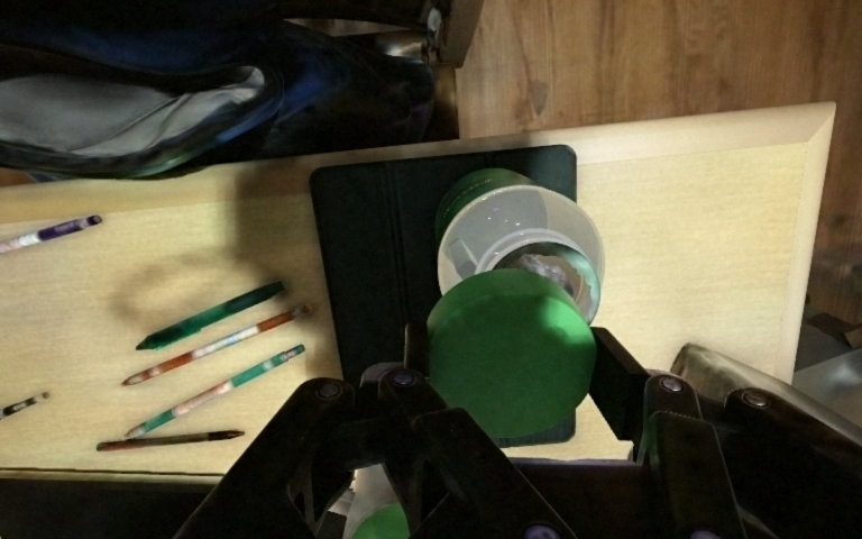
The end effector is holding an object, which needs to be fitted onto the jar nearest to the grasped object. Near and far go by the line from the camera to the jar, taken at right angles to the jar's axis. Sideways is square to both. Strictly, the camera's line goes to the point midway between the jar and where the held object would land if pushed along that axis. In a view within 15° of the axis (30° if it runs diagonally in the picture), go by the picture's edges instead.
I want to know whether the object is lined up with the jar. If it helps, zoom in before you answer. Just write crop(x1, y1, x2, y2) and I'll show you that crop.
crop(370, 159, 750, 539)
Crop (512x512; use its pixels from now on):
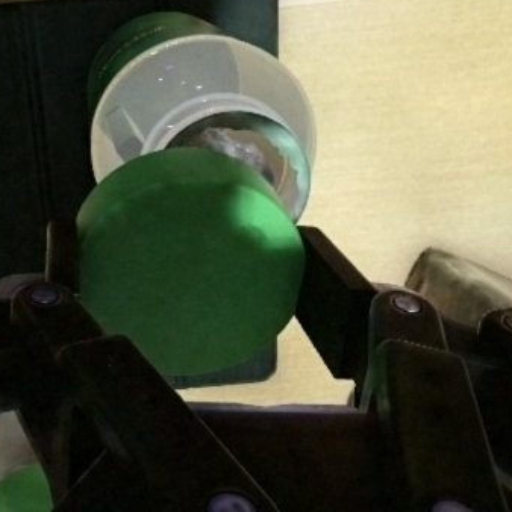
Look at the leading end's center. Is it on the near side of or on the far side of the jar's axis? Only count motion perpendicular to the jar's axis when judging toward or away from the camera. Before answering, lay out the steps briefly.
Leading end at (178, 246), jar at (230, 189)
Gap along the axis ≈ 16.5 mm
Pushed straight on, it lands at (170, 222)
Its miss has a component of 2.7 px to the far side
Scale that way ≈ 3.02 px/mm
Offset = 2.7 / 3.02 = 0.9 mm
=> far side
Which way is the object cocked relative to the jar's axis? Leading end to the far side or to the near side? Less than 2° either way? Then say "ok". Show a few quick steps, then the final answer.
If it were straight, the object would be seen about 28° from end-on
It's seen about 32° from end-on
Its rear end leans 32 - 28 = 4° to the far side, so its leading end points to the near side
=> near side
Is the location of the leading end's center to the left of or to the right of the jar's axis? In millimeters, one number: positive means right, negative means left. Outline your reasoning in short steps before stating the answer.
Leading end at (178, 246), jar at (230, 189)
Gap along the axis ≈ 16.5 mm
Pushed straight on, it lands at (170, 222)
Its miss has a component of 68.8 px left
Scale that way ≈ 3.33 px/mm
Offset = 68.8 / 3.33 = 20.7 mm
=> -20.7
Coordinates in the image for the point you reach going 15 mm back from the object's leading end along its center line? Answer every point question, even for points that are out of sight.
(187, 277)
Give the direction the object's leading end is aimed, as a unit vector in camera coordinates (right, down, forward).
[-0.01, -0.38, 0.93]
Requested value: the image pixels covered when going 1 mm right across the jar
3.4
